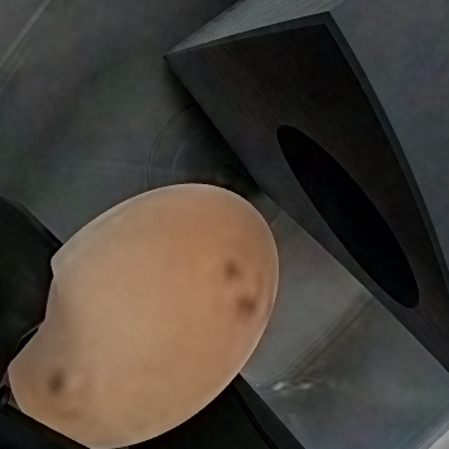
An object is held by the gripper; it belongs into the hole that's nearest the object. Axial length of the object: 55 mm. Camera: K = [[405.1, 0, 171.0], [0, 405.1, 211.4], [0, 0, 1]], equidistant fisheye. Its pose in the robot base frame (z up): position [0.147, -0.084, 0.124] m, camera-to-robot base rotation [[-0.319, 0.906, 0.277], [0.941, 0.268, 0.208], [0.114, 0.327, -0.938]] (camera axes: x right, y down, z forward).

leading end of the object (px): (253, 207)
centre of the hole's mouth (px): (346, 219)
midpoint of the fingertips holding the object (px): (100, 332)
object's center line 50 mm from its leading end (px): (57, 401)
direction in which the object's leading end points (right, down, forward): [0.70, -0.72, 0.00]
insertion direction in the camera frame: [0.78, -0.61, -0.12]
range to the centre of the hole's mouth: 6.8 cm

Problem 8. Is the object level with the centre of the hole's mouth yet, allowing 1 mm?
no
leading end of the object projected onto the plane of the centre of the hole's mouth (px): (303, 168)
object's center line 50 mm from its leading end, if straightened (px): (42, 363)

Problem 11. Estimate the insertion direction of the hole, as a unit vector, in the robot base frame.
[-0.84, 0.55, 0.00]

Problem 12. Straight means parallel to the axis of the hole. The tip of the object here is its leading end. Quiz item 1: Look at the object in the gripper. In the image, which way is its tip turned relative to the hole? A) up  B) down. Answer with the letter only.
A

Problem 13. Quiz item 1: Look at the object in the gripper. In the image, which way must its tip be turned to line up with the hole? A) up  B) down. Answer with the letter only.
B

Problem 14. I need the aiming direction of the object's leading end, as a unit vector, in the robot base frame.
[-0.87, 0.46, -0.15]

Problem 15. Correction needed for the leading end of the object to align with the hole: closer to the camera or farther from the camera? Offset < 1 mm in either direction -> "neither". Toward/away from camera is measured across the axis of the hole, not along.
closer

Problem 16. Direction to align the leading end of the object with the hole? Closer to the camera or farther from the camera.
closer

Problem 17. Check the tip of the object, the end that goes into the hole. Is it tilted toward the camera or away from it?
Away from it

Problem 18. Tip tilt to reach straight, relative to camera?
5° toward the camera.
